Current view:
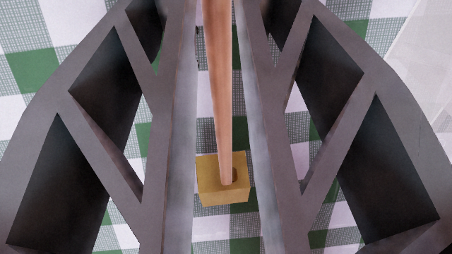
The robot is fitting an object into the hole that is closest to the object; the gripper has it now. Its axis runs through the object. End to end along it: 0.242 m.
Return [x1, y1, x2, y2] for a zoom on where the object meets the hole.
[200, 120, 300, 220]
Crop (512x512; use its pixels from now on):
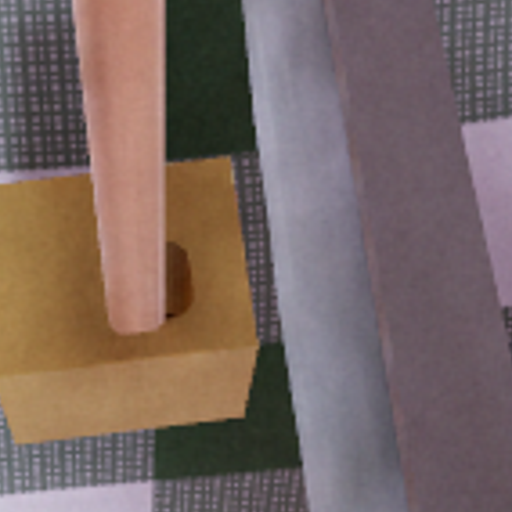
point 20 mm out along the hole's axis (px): (151, 229)
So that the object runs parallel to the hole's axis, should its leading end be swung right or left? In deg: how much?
0°
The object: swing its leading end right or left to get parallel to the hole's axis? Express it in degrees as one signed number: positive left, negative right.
0
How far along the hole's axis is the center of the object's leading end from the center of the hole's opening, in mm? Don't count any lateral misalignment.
Unclear from nearly end-on: about 0 to 7 mm. A side view would settle it.
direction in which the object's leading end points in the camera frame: [0.02, 0.37, 0.93]
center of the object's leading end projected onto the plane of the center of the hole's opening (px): (135, 314)
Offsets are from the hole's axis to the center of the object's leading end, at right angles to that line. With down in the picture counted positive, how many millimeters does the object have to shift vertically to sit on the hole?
-3.7 mm
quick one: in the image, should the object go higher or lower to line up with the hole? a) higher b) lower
a
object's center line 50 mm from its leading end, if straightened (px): (129, 160)
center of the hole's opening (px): (151, 281)
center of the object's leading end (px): (135, 307)
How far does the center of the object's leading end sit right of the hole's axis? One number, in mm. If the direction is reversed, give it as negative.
-1.8
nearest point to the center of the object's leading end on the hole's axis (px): (151, 274)
